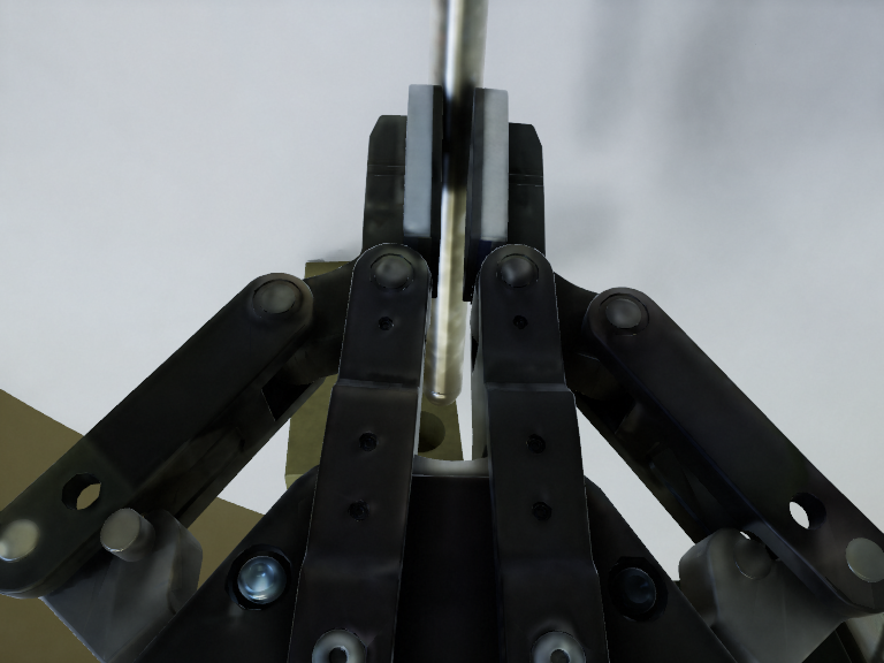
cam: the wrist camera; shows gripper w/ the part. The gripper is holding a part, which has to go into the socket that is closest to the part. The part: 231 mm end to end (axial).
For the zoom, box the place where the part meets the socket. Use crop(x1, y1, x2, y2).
crop(320, 260, 540, 480)
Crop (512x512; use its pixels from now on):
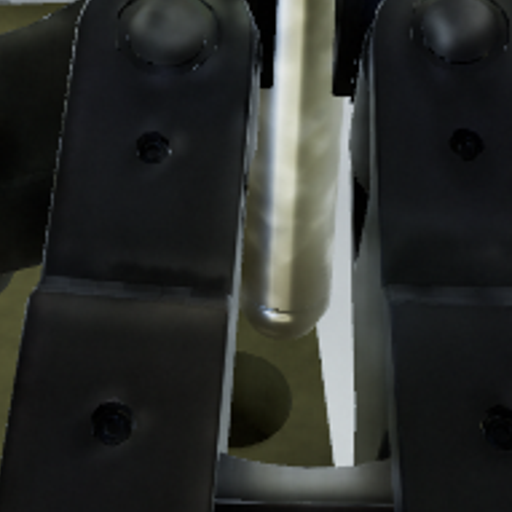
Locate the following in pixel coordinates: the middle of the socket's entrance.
(229, 398)
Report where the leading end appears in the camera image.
(281, 320)
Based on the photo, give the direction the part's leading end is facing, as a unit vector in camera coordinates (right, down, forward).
[-0.04, 0.75, 0.67]
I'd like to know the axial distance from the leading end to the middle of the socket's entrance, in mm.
17.7 mm
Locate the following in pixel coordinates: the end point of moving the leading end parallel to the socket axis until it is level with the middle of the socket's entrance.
(278, 420)
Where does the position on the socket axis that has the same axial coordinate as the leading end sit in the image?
(230, 298)
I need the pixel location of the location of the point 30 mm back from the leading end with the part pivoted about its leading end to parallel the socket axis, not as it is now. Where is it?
(287, 122)
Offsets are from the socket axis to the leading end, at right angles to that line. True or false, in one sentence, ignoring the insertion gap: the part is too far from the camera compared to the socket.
False, it is not too far from the camera.
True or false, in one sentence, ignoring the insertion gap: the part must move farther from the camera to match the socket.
True, it must move farther from the camera.
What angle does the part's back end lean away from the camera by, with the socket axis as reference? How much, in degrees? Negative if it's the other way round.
0
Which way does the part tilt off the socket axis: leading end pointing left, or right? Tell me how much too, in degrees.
left, 1°
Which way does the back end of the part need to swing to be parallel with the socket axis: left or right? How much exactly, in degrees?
left, 1°
